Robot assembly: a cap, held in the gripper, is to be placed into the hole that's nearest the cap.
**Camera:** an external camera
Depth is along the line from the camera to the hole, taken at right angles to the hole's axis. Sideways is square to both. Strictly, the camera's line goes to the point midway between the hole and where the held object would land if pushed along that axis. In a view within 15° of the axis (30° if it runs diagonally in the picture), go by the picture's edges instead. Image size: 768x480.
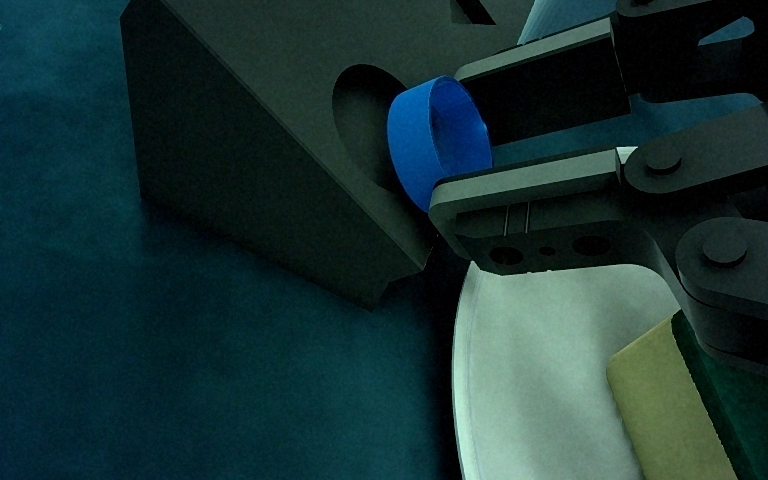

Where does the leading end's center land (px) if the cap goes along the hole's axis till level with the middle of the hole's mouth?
(413, 160)
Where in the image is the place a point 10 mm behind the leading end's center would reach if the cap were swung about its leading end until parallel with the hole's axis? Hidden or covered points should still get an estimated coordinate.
(456, 136)
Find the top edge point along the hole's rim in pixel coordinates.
(352, 65)
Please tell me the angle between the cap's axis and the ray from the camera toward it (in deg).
62°
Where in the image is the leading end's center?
(424, 154)
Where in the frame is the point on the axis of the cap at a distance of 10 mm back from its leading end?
(461, 141)
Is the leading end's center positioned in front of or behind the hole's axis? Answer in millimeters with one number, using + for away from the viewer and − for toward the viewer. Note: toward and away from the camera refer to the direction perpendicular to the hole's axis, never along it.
2.8
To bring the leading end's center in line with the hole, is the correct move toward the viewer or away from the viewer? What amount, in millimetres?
toward, 2.8 mm
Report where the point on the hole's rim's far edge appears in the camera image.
(422, 110)
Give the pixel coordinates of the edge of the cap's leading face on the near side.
(395, 174)
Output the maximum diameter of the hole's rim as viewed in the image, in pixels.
142 px
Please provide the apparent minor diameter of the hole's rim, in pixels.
85 px
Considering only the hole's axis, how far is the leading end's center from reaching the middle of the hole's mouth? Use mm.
3.7 mm
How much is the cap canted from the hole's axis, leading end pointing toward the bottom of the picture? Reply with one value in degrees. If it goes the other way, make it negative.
-9
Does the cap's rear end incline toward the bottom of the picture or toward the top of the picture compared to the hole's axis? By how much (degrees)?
down, 9°
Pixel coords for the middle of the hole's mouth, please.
(387, 128)
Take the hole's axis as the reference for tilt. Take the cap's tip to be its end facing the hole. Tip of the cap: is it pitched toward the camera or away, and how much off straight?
Toward, 6°
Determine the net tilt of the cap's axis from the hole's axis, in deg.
11°
